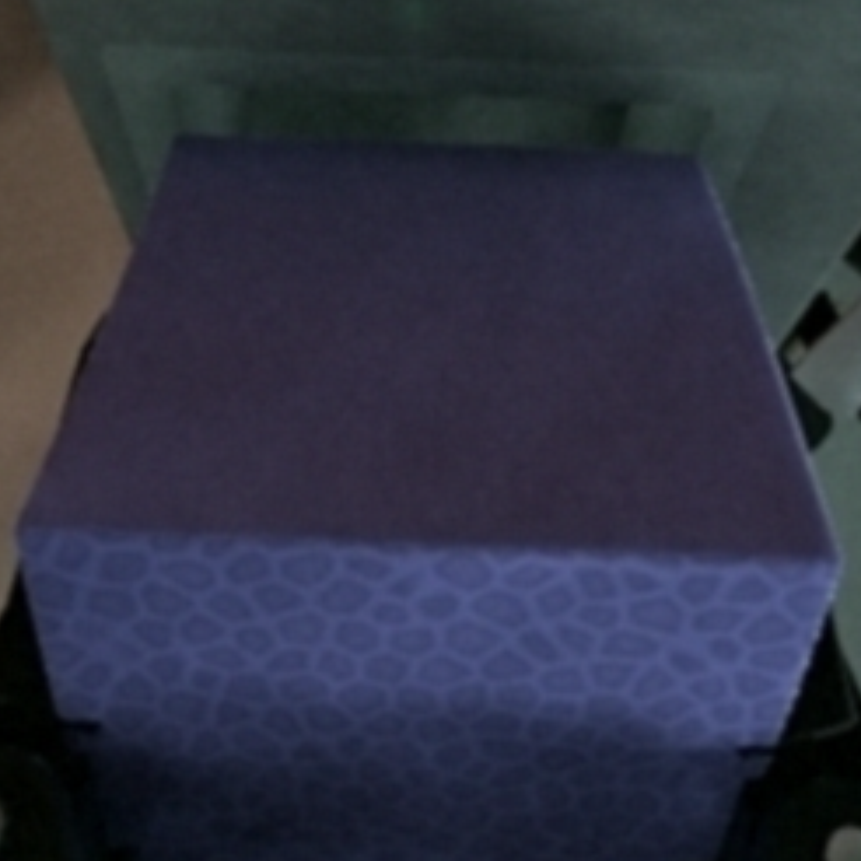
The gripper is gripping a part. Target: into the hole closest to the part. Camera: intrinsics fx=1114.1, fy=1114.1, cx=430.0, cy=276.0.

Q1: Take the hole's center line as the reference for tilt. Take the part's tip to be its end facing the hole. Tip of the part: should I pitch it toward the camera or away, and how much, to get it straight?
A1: Toward, 26.4°

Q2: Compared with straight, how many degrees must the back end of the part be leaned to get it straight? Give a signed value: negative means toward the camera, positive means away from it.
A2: +26.4°

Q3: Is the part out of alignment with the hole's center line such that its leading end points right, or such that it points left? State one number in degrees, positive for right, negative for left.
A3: -0.6

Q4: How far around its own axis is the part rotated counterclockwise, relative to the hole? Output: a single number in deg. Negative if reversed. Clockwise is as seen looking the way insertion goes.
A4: 0.0

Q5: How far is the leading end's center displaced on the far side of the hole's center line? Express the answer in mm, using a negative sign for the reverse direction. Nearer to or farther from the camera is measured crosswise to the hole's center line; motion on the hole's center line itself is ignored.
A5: 0
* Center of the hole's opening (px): (433, 238)
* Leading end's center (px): (427, 349)
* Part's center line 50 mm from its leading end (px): (420, 684)
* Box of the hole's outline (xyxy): [163, 82, 717, 346]
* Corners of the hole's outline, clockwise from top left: (163, 82), (717, 107), (619, 346), (234, 329)
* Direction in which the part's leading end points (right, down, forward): [0.01, -0.57, 0.82]
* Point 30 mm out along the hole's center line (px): (425, 445)
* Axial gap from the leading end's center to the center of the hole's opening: 17 mm
